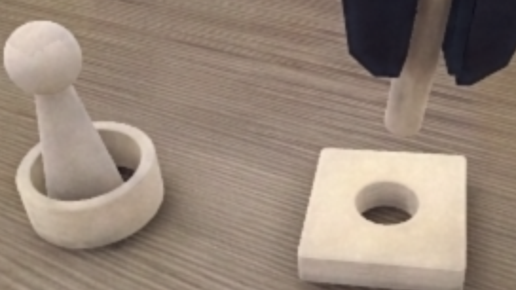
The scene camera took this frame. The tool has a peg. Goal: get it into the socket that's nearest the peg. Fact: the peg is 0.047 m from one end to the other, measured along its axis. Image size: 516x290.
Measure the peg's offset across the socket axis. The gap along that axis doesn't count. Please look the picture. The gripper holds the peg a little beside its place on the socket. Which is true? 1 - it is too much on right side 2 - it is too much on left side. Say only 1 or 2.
1
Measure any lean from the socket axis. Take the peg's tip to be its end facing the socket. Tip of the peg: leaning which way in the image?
Left
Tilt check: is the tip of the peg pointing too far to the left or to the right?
left
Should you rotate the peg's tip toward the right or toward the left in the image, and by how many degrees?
Toward the right, 6.5°
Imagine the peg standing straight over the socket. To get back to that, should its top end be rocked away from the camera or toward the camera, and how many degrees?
Away from the camera, 11.0 degrees.
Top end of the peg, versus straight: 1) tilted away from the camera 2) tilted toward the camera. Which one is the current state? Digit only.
2
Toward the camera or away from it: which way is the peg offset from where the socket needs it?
Toward
